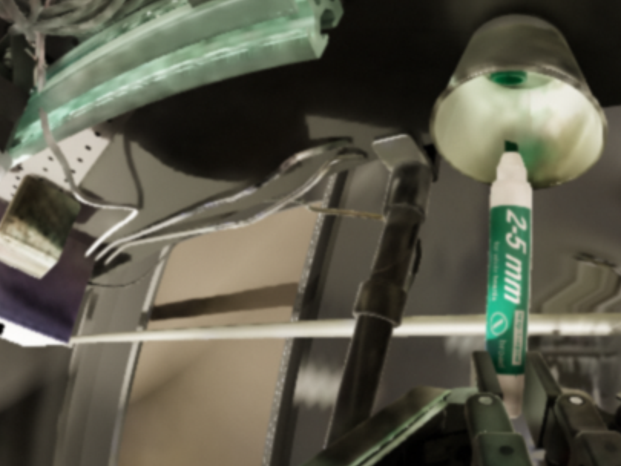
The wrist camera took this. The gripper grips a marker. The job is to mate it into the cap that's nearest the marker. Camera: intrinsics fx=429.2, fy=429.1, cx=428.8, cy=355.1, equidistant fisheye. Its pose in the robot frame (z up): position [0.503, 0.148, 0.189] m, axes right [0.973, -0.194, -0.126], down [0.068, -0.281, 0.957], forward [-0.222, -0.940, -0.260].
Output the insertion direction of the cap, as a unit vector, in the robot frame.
[0.00, 0.57, -0.82]
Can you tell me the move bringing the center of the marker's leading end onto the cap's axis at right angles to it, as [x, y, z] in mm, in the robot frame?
[-0.4, -5.8, -4.0]
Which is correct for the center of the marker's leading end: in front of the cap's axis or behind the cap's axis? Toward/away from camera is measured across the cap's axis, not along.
in front
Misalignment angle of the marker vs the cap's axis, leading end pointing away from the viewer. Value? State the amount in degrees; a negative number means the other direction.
13
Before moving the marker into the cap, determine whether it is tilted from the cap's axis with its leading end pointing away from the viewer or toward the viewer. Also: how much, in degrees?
away, 13 deg
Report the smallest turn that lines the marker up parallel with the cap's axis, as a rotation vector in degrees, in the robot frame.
[13, 0, 0]
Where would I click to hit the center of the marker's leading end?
(510, 140)
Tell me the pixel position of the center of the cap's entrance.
(508, 80)
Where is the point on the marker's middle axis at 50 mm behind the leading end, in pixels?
(508, 257)
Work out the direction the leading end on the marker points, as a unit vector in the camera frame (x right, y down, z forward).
[0.04, -0.99, -0.10]
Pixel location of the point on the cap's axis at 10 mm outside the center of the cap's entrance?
(509, 100)
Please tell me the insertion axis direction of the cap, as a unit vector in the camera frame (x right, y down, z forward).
[-0.01, -0.95, -0.32]
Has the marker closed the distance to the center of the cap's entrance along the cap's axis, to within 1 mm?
no
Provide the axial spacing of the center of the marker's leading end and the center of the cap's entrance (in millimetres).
29.7 mm
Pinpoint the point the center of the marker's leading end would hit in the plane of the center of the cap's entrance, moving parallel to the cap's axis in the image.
(508, 75)
